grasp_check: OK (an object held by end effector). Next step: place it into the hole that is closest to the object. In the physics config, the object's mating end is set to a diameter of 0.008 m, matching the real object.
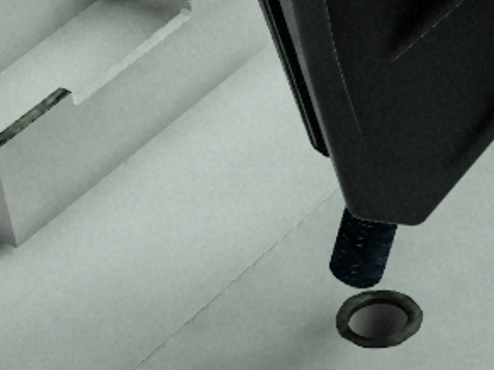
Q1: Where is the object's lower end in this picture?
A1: (355, 271)
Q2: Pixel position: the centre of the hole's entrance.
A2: (377, 317)
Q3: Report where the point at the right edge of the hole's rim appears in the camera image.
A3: (407, 314)
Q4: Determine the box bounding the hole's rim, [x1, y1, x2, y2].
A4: [348, 298, 407, 338]
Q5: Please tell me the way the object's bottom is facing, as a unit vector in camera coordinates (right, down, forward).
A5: [-0.19, 0.74, 0.65]
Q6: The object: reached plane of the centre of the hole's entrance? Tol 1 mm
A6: No
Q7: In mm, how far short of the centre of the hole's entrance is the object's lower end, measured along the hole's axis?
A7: 7.6 mm
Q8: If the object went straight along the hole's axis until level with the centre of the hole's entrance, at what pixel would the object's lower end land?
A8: (360, 310)
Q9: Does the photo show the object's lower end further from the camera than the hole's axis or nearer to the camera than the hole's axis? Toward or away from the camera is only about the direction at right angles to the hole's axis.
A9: Further
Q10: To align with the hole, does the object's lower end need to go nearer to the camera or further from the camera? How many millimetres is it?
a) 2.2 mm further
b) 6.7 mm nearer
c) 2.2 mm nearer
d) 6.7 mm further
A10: c
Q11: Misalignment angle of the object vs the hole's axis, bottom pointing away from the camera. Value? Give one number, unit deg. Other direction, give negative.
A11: 3
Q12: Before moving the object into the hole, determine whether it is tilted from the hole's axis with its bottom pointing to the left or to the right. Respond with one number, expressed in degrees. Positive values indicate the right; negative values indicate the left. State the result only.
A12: -17
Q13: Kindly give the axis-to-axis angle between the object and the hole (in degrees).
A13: 17°
